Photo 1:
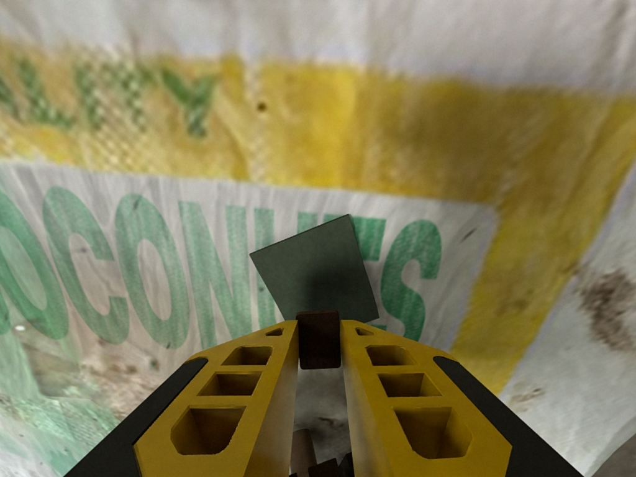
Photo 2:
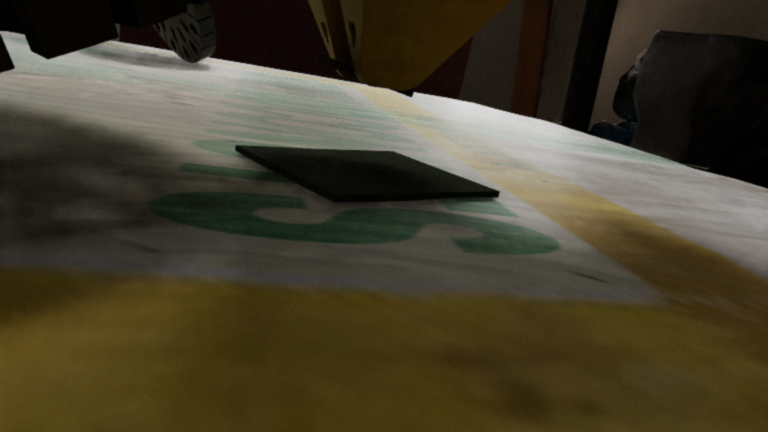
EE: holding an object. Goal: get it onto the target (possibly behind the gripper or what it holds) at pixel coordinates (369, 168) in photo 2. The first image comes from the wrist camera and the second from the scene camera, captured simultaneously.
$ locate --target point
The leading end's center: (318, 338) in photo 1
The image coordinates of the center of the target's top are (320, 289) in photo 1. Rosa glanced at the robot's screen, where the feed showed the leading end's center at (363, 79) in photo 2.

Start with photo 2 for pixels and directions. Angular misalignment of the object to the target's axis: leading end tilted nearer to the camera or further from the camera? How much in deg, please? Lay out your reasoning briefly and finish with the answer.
If it were straight, the object would be seen about 87° from end-on
It's seen about 89° from end-on
Its back end leans 89 - 87 = 2° further from the camera, so its leading end points nearer to the camera
Answer: nearer, 2°
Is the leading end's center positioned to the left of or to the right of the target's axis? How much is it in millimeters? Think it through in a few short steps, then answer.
Leading end at (363, 79), target at (369, 168)
Gap along the axis ≈ 24.1 mm
Pushed straight on, it lands at (349, 166)
Its miss has a component of 19.7 px to the left
Scale that way ≈ 3.54 px/mm
Offset = 19.7 / 3.54 = 5.6 mm
Answer: left, 5.6 mm
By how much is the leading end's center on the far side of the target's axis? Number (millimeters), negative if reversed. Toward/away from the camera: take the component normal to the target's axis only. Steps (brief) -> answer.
Photo 2: leading end at (363, 79), target at (369, 168)
Photo 1: leading end at (318, 338), target at (320, 289)
Let g be the gap along the axis, d the offset away from photo 2's camera, and s the offset to the right in photo 2
s ≈ -5.6 mm
In photo 2 it looks 23.1 mm out along the axis: 0.98 g + 0.21 d = 23.1
In photo 1 it looks 0.1 mm across the axis (right is positive): -0.96 d + 0.27 s = 0.1
Solving: g = 23.9 mm, d = -1.7 mm
Answer: -1.7
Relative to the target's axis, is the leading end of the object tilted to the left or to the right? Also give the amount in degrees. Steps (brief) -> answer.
Leading end at (363, 79)
10 mm back along its center line: (376, 41)
If it were straight, that would be at (370, 40)
The difference has a component of 6.8 px to the right
At about 3.84 px/mm, that's 6.8 / 3.84 = 1.8 mm
Its back end leans asin(1.8 / 10) = 10° that way, so its leading end points to the left
Answer: left, 10°
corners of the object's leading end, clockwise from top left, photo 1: (295, 311), (338, 309), (340, 364), (300, 366)
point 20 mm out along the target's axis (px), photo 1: (319, 319)
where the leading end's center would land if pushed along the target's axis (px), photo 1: (319, 299)
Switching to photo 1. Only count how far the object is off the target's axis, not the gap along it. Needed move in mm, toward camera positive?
5.8 mm
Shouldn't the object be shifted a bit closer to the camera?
Yes
